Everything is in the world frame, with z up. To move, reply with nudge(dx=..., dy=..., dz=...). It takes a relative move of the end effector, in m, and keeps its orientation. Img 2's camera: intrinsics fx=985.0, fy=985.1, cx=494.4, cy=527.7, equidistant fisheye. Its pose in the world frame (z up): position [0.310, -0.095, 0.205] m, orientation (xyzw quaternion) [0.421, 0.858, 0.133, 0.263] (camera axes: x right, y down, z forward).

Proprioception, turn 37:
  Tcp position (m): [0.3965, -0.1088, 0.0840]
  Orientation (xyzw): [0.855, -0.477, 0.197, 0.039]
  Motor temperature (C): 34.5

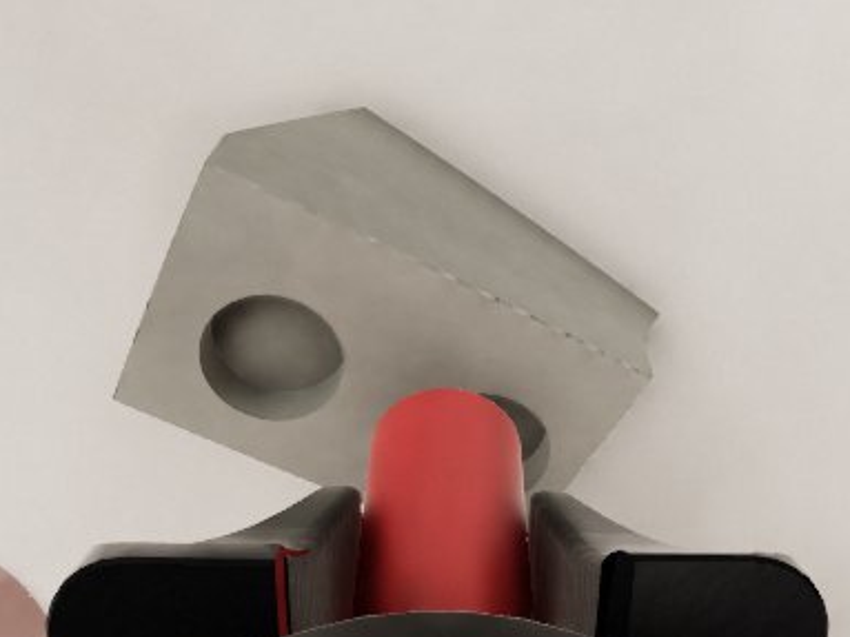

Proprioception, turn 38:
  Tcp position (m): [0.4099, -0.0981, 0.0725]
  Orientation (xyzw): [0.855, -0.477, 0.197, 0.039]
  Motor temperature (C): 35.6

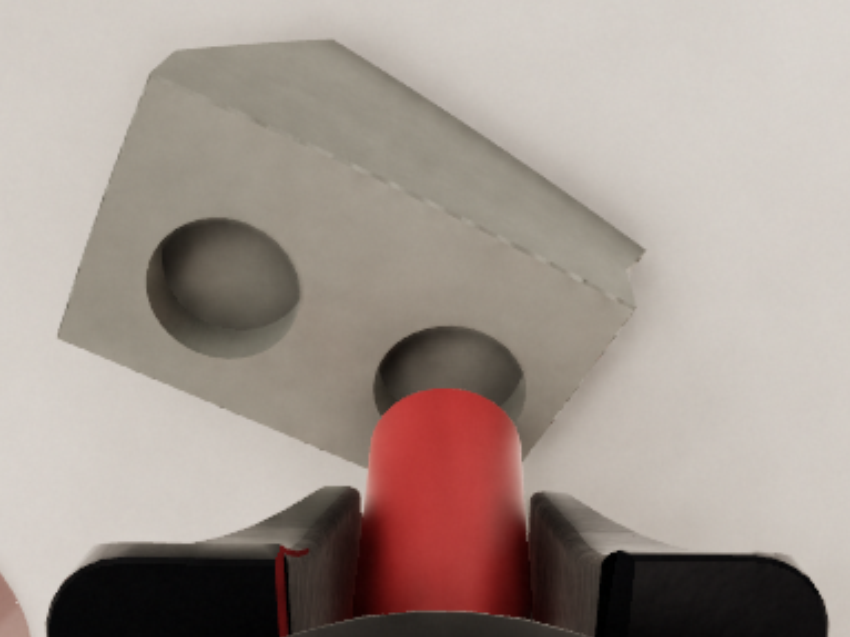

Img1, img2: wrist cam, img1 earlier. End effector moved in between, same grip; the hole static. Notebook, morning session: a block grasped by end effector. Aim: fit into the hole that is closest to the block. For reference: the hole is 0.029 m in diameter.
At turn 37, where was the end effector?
[0.3965, -0.1088, 0.0840]

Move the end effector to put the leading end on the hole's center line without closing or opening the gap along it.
nudge(dx=-0.0060, dy=-0.0025, dz=0.0011)
